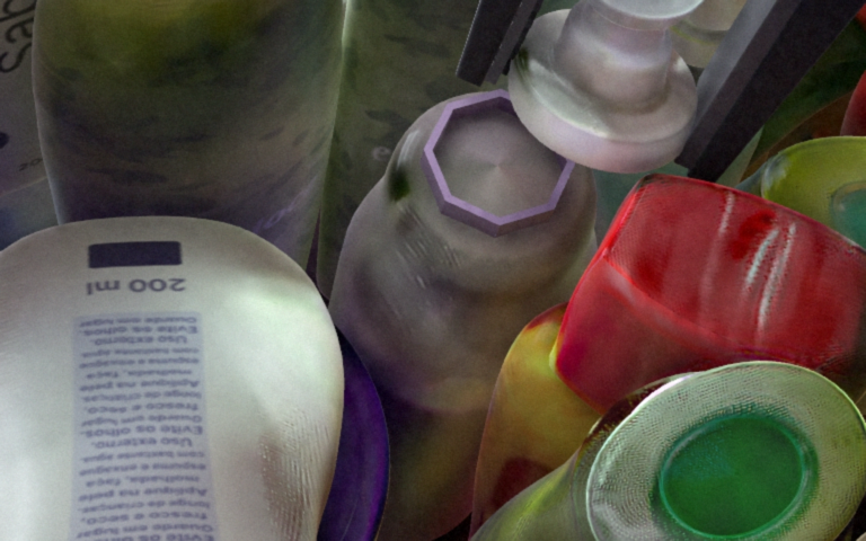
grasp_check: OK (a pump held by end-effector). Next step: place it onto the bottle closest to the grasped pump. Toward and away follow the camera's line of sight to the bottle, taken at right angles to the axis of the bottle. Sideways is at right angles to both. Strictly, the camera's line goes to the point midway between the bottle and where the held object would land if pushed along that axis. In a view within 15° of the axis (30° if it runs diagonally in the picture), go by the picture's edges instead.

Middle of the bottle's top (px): (499, 155)
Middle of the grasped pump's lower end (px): (597, 107)
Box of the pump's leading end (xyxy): [506, 43, 688, 175]
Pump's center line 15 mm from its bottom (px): (626, 38)
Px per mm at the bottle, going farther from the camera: 5.1
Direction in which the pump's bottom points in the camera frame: [-0.25, 0.67, 0.70]
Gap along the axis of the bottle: 23.3 mm
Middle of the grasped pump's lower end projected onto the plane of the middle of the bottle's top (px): (569, 172)

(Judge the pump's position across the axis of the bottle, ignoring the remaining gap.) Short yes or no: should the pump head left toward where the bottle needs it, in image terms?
Yes

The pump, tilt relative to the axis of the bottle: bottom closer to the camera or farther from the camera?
Closer

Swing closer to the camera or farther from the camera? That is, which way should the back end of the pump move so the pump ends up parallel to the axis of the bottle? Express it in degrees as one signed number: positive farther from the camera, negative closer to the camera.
-20
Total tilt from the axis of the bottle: 20 degrees
